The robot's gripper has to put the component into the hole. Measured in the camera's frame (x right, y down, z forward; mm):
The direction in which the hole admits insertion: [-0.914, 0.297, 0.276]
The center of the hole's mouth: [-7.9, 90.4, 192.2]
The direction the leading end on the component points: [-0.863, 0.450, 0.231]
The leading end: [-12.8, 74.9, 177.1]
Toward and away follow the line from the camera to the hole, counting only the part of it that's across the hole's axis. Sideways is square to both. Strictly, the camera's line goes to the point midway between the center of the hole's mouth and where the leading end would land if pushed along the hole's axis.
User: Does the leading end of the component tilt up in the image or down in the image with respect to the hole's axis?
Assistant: down
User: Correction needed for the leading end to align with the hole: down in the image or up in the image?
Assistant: down
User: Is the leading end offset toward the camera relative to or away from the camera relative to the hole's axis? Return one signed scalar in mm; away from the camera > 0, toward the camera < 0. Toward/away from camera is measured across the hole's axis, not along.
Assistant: -19.8
